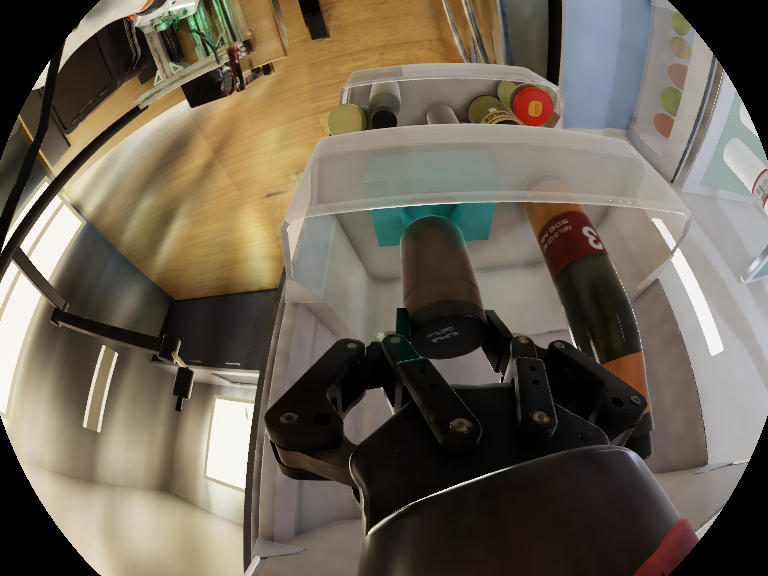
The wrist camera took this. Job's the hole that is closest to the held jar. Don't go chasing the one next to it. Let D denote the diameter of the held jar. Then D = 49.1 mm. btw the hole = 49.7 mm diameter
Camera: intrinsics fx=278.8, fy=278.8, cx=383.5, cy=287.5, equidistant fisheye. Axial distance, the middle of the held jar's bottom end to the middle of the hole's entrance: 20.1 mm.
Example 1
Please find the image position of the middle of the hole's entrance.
(432, 215)
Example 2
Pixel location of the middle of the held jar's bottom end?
(430, 239)
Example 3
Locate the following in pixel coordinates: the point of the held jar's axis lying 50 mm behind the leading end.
(439, 286)
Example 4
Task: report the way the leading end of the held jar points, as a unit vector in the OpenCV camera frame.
[0.01, -0.74, 0.68]
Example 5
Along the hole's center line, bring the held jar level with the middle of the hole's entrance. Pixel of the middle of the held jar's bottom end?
(428, 221)
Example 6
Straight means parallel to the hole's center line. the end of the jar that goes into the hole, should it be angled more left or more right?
right
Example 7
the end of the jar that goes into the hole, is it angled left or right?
left
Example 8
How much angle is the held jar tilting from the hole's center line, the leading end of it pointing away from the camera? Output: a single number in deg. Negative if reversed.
9
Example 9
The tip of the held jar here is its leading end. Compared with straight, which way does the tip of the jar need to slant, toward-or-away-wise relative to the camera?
Toward the camera
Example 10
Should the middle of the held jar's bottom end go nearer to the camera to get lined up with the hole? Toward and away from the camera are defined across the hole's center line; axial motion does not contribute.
yes
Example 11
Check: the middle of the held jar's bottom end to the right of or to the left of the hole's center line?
left
